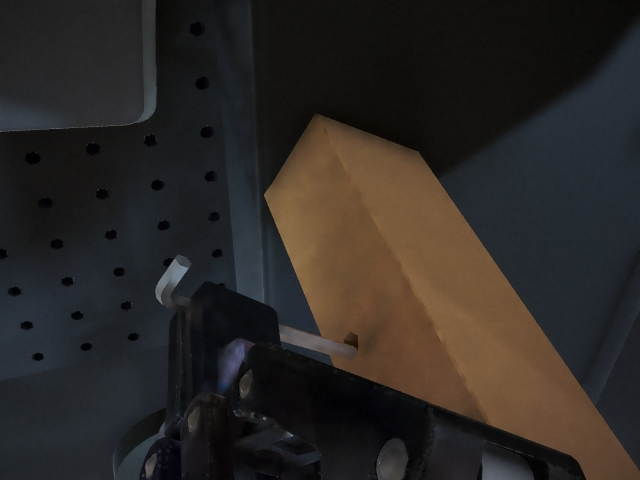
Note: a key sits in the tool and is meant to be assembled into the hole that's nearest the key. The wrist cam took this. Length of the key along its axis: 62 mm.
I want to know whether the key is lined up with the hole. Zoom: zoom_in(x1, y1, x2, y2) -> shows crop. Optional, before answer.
zoom_in(260, 270, 420, 430)
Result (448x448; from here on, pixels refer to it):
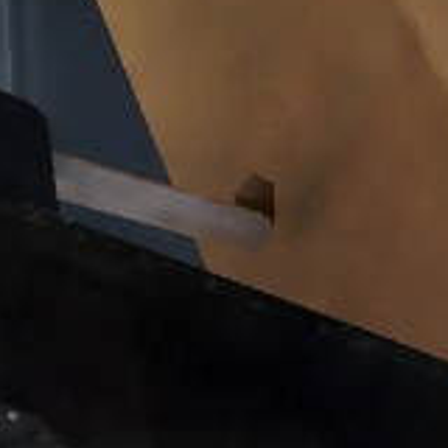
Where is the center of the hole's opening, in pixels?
(254, 208)
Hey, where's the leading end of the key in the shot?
(258, 233)
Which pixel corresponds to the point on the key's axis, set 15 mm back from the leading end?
(139, 198)
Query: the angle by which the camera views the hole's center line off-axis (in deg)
53.0
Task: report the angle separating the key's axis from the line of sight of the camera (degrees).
52.1
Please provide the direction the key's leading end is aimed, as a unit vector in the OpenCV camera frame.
[0.78, 0.31, 0.54]
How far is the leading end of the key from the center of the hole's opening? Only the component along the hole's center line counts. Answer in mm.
3.8 mm
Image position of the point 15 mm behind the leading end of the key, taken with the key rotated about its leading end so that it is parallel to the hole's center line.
(134, 213)
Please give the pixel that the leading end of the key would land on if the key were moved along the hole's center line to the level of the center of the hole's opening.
(287, 238)
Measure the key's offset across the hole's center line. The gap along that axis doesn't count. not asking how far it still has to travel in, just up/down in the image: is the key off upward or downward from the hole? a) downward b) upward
a
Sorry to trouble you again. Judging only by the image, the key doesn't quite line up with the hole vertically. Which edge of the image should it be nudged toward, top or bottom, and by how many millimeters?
Top, 2.5 mm
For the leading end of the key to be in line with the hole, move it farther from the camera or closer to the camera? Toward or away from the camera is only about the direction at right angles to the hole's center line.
Farther
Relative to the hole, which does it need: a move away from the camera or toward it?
away
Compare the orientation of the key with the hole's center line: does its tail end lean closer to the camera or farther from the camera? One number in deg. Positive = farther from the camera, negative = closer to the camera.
-0.8
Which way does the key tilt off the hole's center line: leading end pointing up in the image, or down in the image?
Down
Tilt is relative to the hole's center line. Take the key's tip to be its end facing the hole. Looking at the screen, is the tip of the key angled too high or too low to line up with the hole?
Too low
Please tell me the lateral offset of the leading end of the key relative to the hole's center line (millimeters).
6.8
